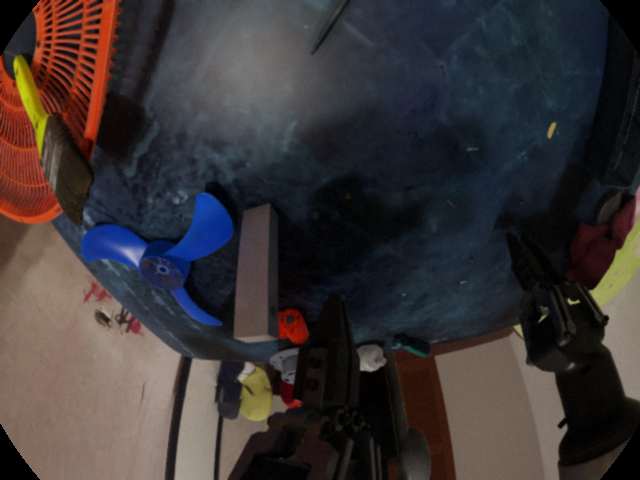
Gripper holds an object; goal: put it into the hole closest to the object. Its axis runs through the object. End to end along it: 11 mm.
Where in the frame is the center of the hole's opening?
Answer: [272, 311]
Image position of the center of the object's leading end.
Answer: [326, 302]
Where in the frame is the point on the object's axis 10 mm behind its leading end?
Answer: [343, 297]
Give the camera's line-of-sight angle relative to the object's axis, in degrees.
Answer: 77°
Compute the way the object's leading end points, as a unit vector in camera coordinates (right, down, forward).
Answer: [-0.93, 0.31, 0.18]
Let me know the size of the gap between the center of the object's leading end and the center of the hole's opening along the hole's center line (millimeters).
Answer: 34 mm
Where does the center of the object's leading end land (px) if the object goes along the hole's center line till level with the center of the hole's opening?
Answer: [271, 311]
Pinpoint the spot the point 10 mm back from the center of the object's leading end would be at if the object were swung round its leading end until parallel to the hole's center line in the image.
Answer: [343, 299]
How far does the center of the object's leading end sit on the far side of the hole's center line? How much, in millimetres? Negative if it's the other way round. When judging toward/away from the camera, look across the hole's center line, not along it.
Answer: -2
